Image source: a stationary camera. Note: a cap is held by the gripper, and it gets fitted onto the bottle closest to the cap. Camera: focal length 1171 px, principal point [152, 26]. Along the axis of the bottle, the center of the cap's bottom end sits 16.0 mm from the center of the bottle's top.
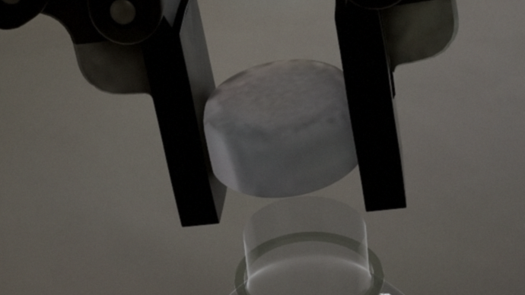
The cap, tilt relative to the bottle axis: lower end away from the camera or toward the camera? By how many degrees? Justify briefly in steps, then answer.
If it were straight, the cap would be seen about 59° from end-on
It's seen about 56° from end-on
Its top leans 59 - 56 = 3° toward the camera, so its lower end points away from the camera
Answer: 3° away
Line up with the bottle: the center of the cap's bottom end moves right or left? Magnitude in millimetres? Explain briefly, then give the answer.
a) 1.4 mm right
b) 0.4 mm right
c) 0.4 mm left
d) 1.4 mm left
Lower end at [289, 150], bottle at [304, 230]
Gap along the axis ≈ 16.0 mm
Pushed straight on, it lands at [296, 225]
Its miss has a component of 7.5 px left
Scale that way ≈ 5.48 px/mm
Offset = 7.5 / 5.48 = 1.4 mm
Answer: a
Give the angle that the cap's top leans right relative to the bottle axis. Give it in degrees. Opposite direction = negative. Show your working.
Lower end at [289, 150]
10 mm back along its center line: [279, 104]
If it were straight, that would be at [284, 101]
The difference has a component of 5.3 px left
At about 5.74 px/mm, that's 5.3 / 5.74 = 0.9 mm
Its top leans asin(0.9 / 10) = 5° that way, so its lower end points right
Answer: -5
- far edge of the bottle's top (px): [300, 195]
